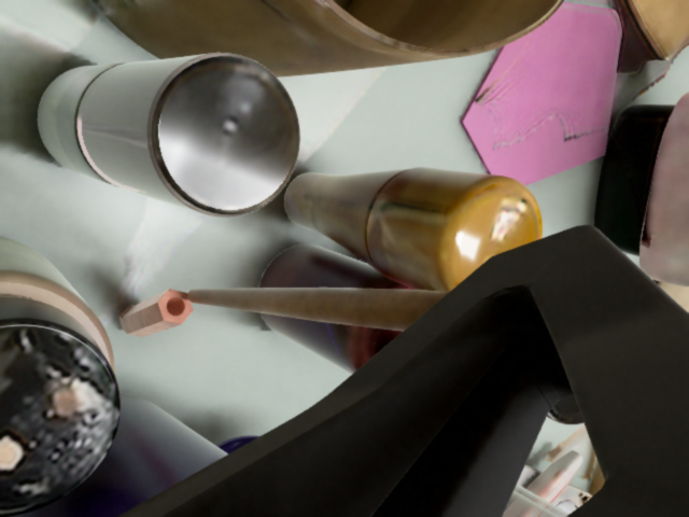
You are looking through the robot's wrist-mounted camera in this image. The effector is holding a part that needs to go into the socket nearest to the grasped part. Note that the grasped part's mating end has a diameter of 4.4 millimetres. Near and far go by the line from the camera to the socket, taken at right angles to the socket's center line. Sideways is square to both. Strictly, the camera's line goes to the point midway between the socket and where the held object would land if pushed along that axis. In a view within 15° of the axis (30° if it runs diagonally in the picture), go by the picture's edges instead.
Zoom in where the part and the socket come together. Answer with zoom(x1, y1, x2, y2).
zoom(120, 250, 230, 360)
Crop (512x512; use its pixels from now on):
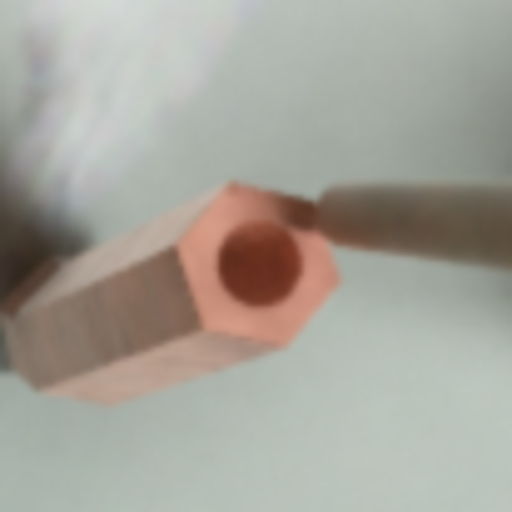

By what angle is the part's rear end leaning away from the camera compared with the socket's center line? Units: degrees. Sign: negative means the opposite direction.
-4

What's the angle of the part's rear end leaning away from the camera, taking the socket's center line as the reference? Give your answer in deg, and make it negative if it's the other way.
-4

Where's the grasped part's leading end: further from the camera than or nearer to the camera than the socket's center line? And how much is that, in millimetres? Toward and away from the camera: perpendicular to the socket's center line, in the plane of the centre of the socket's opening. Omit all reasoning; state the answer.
5.1 mm further

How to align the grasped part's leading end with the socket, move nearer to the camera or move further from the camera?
nearer

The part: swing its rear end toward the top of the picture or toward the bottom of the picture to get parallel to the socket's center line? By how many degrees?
8 degrees up

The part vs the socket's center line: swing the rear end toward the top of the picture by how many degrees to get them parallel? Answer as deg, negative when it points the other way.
8
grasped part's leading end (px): (337,213)
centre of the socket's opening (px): (259,263)
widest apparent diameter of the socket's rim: 89 px
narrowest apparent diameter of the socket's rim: 84 px
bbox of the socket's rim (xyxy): [216, 220, 301, 307]
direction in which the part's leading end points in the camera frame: [-0.49, 0.02, 0.87]
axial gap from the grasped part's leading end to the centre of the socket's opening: 1.6 mm
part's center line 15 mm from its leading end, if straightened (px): (421,177)
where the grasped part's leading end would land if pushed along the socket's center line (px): (328,217)
